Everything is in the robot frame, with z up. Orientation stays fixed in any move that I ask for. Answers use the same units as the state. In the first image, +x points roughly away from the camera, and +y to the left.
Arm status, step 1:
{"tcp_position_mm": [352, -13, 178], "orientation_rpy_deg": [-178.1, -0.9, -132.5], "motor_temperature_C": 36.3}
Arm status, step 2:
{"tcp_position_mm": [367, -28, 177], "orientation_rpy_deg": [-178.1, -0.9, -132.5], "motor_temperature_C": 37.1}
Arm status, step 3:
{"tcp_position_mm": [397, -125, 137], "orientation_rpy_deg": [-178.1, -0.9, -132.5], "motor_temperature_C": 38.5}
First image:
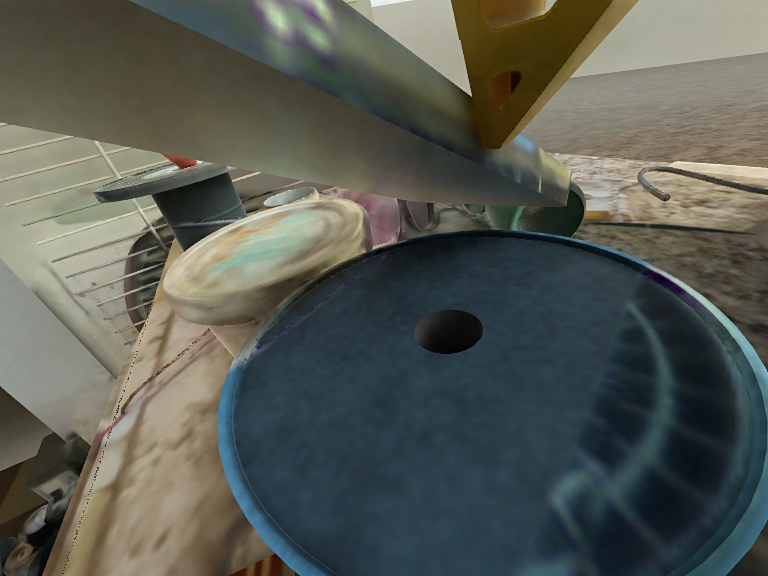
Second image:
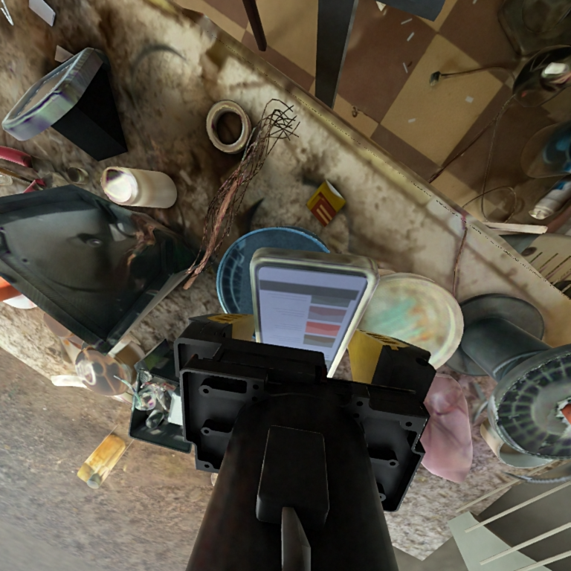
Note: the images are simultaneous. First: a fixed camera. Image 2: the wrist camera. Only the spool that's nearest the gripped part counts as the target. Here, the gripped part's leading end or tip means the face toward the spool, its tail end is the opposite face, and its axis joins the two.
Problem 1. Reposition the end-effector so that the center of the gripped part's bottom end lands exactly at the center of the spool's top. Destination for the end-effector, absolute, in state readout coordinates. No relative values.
[367, -136, 97]

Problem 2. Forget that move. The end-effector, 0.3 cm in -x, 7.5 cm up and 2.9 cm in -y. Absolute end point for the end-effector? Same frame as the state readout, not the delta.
[394, -154, 212]

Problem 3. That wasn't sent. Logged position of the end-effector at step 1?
[352, -13, 178]
